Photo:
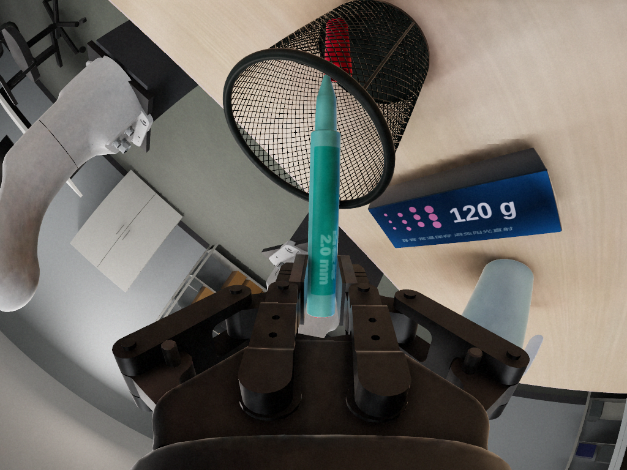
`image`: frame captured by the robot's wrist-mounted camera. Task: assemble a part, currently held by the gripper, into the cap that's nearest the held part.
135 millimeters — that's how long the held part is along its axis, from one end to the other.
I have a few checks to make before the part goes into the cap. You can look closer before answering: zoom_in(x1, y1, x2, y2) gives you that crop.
zoom_in(300, 40, 400, 140)
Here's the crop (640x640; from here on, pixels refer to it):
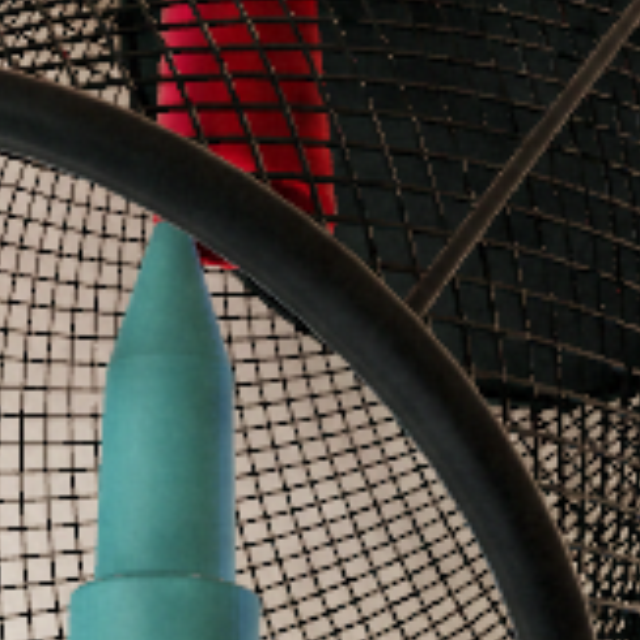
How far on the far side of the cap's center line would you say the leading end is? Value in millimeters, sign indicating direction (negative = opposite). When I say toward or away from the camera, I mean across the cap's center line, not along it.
-4.8
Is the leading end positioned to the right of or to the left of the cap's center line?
left
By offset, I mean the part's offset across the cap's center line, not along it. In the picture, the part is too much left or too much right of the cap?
Too much left
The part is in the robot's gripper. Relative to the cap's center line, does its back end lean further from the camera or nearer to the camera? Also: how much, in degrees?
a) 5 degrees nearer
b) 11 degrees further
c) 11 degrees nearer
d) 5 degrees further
b
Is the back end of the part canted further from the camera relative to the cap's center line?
yes
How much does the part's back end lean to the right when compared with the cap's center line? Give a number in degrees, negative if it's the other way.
-1
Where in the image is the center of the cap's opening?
(244, 223)
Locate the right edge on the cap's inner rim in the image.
(322, 224)
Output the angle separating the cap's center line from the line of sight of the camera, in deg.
54 degrees
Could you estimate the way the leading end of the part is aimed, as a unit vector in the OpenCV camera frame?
[0.02, -0.99, -0.11]
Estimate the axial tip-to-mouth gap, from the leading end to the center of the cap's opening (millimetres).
3.5 mm
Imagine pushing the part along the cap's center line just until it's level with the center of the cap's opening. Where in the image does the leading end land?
(171, 193)
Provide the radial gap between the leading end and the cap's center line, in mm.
8.0 mm
